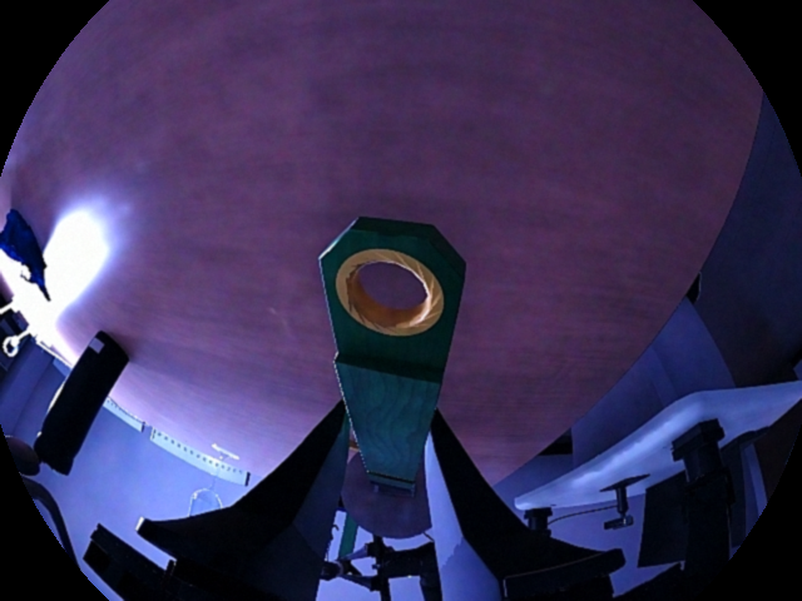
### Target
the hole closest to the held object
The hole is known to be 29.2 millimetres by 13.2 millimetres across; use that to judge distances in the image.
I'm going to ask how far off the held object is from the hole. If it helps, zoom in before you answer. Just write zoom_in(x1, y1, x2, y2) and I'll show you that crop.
zoom_in(320, 400, 450, 530)
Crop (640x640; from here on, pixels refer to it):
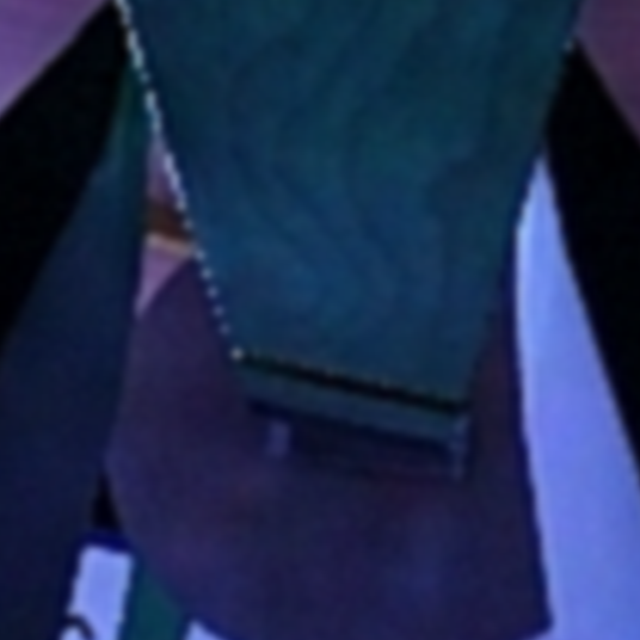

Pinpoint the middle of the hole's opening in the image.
(369, 426)

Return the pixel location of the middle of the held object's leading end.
(359, 400)

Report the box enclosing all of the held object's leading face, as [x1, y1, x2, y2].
[250, 339, 466, 460]

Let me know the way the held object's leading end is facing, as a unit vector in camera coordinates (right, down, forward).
[-0.02, 0.75, 0.66]

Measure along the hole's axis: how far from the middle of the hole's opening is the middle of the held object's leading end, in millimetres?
Can't tell exactly when looking along the axis: roughly 6 to 29 mm. A look from the side would help.

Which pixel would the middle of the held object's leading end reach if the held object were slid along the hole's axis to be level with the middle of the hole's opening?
(370, 422)

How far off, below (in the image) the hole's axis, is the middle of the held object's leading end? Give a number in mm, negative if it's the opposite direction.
-0.7

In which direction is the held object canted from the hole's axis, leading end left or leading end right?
left

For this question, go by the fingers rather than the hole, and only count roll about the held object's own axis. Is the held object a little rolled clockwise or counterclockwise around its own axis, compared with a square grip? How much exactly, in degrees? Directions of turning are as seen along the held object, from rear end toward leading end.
10° clockwise

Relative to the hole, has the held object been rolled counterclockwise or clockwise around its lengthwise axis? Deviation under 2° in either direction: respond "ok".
clockwise

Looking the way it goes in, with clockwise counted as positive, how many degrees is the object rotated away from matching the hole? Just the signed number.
+5
